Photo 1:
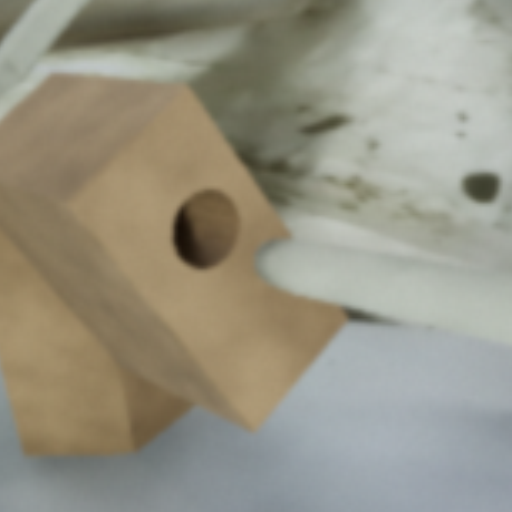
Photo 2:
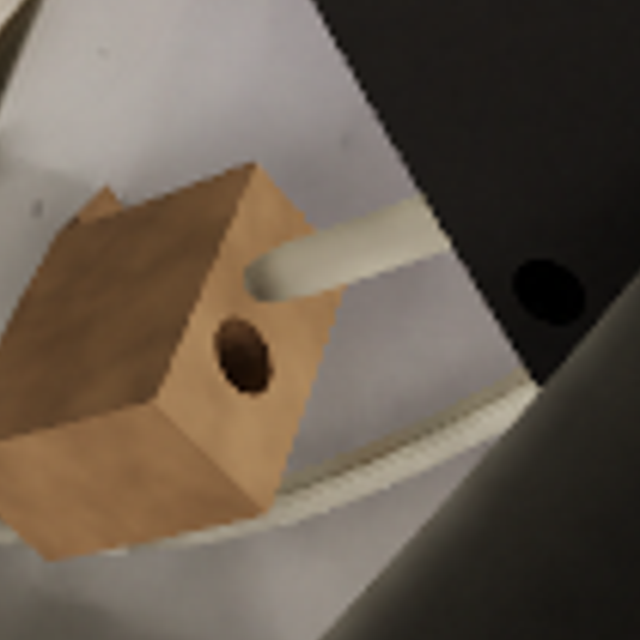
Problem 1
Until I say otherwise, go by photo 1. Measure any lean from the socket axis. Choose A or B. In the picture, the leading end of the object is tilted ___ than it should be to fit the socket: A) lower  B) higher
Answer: A
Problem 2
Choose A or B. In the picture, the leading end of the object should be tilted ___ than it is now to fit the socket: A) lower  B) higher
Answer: B
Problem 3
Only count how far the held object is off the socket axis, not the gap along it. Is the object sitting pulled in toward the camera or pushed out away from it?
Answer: Pushed out away from the camera, 10 mm.
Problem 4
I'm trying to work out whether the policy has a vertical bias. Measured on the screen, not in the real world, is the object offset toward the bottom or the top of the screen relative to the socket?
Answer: Bottom
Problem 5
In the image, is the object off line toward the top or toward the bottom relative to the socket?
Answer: Toward the bottom
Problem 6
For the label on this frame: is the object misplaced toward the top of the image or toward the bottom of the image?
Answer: Bottom
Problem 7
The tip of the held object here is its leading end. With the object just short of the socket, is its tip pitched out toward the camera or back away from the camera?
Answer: Back away from the camera
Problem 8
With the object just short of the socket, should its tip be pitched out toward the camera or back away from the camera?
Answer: Out toward the camera
